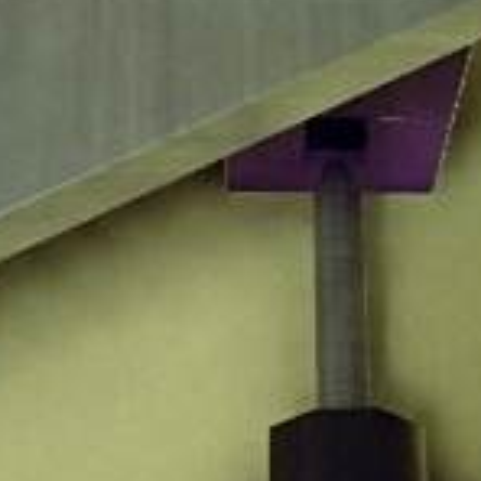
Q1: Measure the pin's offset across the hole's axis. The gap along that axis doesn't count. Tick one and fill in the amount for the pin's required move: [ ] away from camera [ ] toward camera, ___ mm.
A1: Toward camera, 2.0 mm
